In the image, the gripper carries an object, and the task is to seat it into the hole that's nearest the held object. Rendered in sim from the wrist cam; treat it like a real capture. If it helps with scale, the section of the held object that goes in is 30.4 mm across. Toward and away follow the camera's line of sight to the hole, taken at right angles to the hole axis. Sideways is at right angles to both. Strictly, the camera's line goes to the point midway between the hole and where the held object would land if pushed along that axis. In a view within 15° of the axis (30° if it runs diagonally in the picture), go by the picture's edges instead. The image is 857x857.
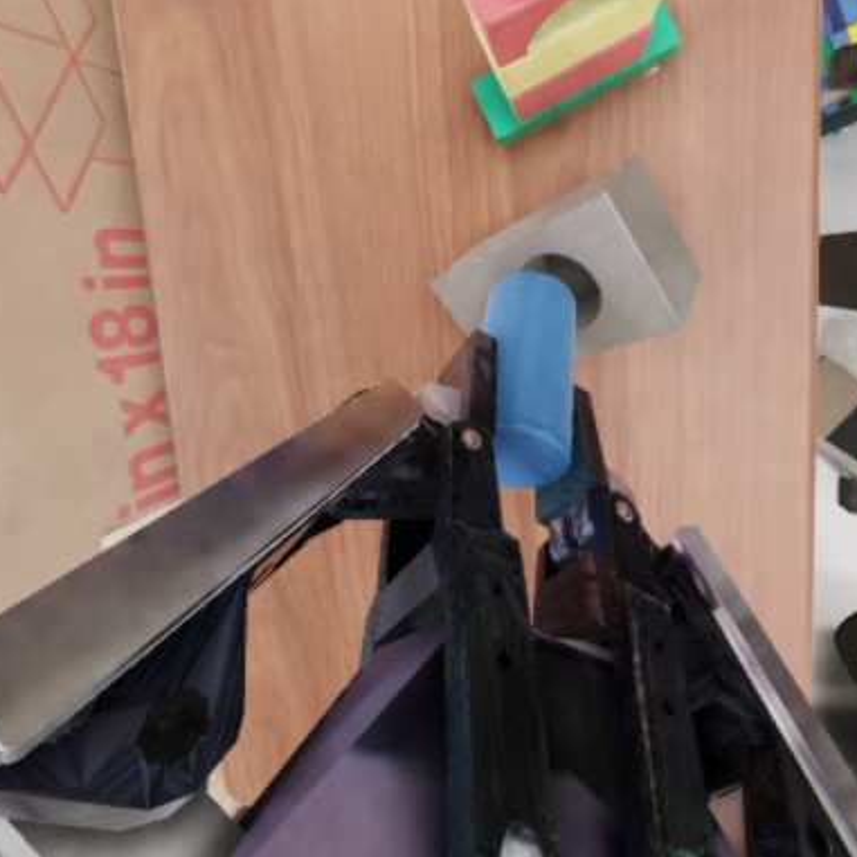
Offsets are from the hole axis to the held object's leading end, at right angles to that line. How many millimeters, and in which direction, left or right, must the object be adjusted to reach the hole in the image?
5 mm, right
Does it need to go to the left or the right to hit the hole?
right
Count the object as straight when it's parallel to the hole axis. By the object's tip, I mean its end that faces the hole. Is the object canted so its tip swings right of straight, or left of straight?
Left
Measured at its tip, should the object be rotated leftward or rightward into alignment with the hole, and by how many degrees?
Rightward, 20°
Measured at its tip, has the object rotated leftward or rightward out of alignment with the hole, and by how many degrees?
Leftward, 20°
